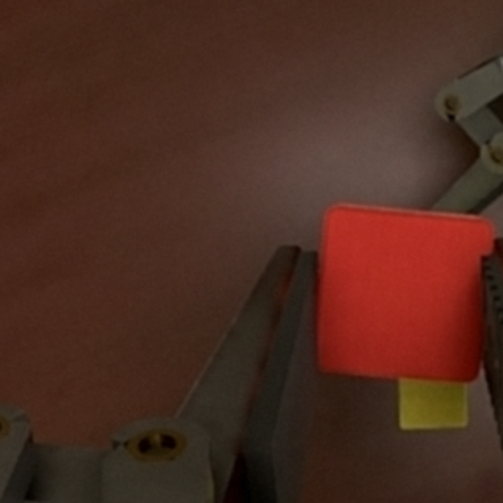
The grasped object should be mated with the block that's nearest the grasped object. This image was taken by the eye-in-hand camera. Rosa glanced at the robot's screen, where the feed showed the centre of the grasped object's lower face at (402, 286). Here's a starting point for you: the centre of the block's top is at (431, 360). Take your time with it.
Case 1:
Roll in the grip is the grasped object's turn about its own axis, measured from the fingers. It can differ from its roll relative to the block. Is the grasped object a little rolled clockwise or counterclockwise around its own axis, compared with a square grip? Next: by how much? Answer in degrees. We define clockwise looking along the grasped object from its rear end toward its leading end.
clockwise, 7°
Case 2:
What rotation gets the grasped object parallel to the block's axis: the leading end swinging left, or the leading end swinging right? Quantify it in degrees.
right, 1°
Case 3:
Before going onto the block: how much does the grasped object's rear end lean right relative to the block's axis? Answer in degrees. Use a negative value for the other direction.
1
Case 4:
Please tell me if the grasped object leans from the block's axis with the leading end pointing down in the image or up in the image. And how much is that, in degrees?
up, 3°
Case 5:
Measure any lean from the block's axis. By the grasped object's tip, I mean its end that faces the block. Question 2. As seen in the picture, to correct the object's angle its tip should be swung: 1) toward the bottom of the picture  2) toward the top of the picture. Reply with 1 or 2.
1
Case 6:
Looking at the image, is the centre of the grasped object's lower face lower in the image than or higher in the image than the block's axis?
higher
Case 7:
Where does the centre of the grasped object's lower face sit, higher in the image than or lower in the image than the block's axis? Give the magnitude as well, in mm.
higher, 14.9 mm
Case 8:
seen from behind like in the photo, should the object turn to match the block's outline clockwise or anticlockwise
anticlockwise
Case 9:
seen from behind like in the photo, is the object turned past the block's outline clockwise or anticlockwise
clockwise
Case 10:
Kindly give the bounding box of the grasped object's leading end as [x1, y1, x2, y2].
[318, 202, 486, 367]
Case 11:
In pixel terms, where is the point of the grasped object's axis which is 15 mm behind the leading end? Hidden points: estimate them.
(402, 297)
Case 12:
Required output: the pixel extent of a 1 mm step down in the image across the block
5.0
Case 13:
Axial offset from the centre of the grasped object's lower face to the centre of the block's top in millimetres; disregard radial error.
Can't tell exactly when looking along the axis: roughly 0 to 13 mm. A side view would settle it.
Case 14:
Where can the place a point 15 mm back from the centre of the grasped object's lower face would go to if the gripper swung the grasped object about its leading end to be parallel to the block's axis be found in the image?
(401, 291)
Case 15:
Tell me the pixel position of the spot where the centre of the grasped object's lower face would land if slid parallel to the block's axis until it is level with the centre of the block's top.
(402, 285)
